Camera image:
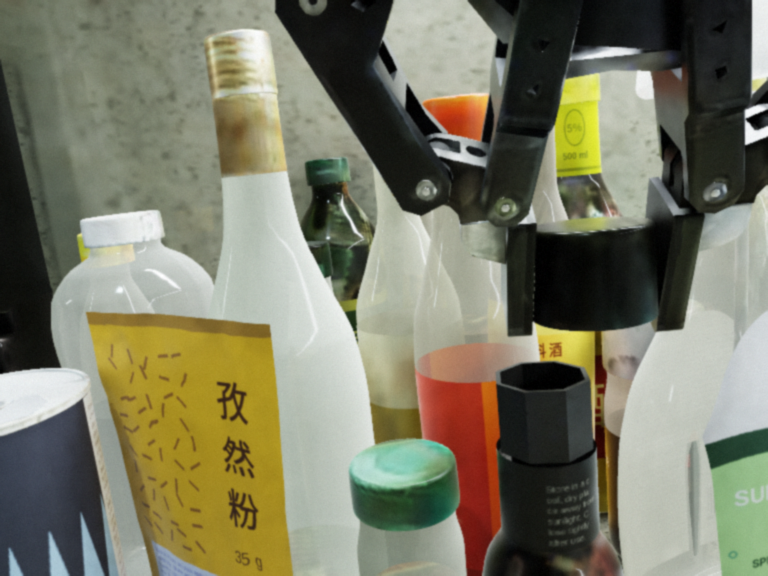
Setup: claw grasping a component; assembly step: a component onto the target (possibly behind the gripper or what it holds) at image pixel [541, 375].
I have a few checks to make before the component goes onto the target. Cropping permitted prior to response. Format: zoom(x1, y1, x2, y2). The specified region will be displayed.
zoom(388, 160, 768, 540)
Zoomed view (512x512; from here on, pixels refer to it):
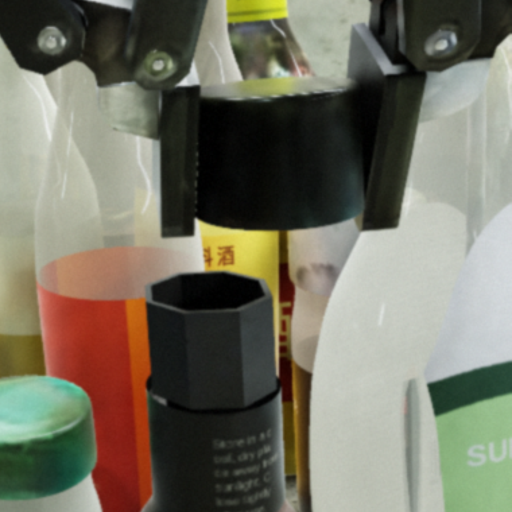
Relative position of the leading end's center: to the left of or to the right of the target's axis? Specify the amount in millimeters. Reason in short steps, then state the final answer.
Leading end at (275, 209), target at (206, 290)
Gap along the axis ≈ 20.1 mm
Pushed straight on, it lands at (279, 301)
Its miss has a component of 72.4 px to the right
Scale that way ≈ 4.79 px/mm
Offset = 72.4 / 4.79 = 15.1 mm
Answer: right, 15.1 mm
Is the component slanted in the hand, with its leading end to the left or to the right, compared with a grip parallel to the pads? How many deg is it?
right, 1 deg
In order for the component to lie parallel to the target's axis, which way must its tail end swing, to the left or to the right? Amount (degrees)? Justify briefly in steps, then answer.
Leading end at (275, 209)
20 mm back along its center line: (271, 113)
If it were straight, that would be at (271, 113)
The difference has a component of 0.3 px to the left
At about 5.21 px/mm, that's 0.3 / 5.21 = 0.1 mm
Its tail end leans asin(0.1 / 20) = 0° that way
Answer: 0 deg
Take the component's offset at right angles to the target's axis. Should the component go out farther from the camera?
Yes
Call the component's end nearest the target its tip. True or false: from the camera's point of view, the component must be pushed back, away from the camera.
True
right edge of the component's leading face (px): (365, 205)
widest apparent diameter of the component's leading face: 173 px
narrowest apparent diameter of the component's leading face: 42 px
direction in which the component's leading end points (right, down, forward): [0.11, 0.98, 0.18]
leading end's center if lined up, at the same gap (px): (201, 203)
